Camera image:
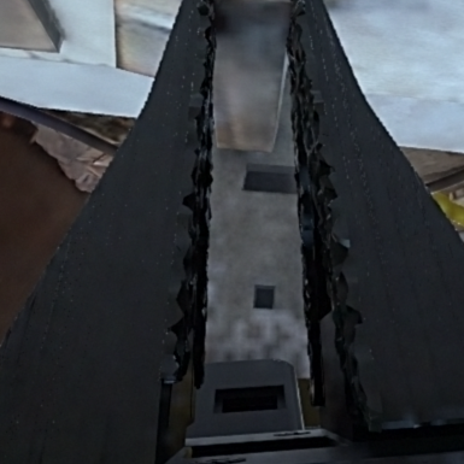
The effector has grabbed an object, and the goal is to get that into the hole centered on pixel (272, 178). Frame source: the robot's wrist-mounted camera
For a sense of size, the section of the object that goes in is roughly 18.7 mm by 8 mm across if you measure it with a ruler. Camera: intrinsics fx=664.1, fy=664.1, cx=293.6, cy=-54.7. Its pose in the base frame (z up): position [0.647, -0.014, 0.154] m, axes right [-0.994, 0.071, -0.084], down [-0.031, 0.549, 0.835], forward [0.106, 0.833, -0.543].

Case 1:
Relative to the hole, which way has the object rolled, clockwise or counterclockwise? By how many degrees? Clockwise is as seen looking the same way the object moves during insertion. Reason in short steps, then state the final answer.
Across its leading end, its midline runs from [218, 135] to [276, 142]
Matched to the hole, that would run from [218, 136] to [276, 140]
So it's rolled about 3° clockwise
Answer: 3 deg clockwise

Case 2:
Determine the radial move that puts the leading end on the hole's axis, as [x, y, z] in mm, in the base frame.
[-9.4, 1.4, 10.5]

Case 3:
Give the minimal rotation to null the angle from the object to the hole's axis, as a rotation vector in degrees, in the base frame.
[1, 0, -1]

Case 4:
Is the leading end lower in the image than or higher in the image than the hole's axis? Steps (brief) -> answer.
Leading end at [247, 138], hole at [272, 178]
Gap along the axis ≈ 4.7 mm
Pushed straight in, it lands at [247, 143]
Its miss has a component of 35.1 px up in the image
Scale that way ≈ 3.11 px/mm
Offset = 35.1 / 3.11 = 11.3 mm
Answer: higher

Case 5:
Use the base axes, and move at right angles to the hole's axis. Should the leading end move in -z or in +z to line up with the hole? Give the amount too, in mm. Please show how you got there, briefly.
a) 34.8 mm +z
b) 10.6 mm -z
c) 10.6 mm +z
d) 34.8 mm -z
Move right ≈ 8.6 mm, along [-0.99, 0.14, -0.08]
Move down in the image ≈ 11.3 mm, along [-0.08, 0.01, 1.00]
z: 8.6 × -0.08 + 11.3 × 1.0 = 10.6 mm
Answer: c

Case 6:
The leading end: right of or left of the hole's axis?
left

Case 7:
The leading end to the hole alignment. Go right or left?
right

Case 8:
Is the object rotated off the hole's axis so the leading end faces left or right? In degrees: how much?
1 deg right
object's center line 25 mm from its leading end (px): [247, 114]
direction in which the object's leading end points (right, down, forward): [-0.06, 0.53, 0.85]
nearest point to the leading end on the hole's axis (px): [273, 175]
